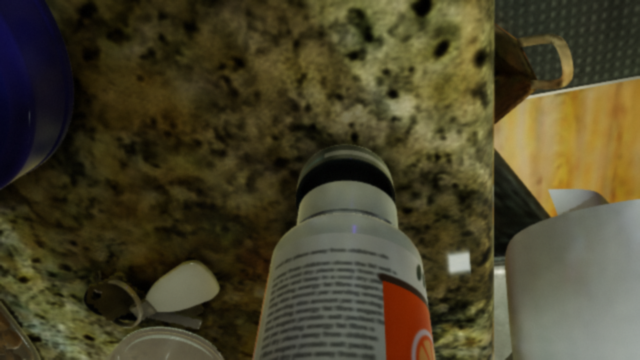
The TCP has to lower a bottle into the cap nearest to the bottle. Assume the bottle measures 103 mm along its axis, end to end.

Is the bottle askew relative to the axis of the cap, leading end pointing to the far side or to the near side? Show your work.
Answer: If it were straight, the bottle would be seen about 35° from end-on
It's seen about 50° from end-on
Its rear end leans 50 - 35 = 15° to the far side, so its leading end points to the near side
Answer: Near side
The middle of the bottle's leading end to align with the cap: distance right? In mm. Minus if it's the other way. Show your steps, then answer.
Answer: Leading end at (347, 214), cap at (345, 203)
Gap along the axis ≈ 8.2 mm
Pushed straight in, it lands at (346, 202)
Its miss has a component of 1.7 px right
Scale that way ≈ 2.53 px/mm
Offset = 1.7 / 2.53 = 0.7 mm
Answer: -0.7
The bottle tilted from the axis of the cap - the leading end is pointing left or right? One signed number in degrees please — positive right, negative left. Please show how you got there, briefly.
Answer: Leading end at (347, 214)
50 mm back along its center line: (343, 349)
If it were straight, that would be at (350, 322)
The difference has a component of 8.0 px left
At about 3.62 px/mm, that's 8.0 / 3.62 = 2.2 mm
Its rear end leans asin(2.2 / 50) = 3° that way, so its leading end points right
Answer: 3
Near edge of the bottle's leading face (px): (345, 180)
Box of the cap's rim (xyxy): [298, 161, 392, 240]
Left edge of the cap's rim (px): (298, 204)
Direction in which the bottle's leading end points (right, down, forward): [0.07, -0.71, 0.70]
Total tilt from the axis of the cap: 16°
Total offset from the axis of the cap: 0.7 mm
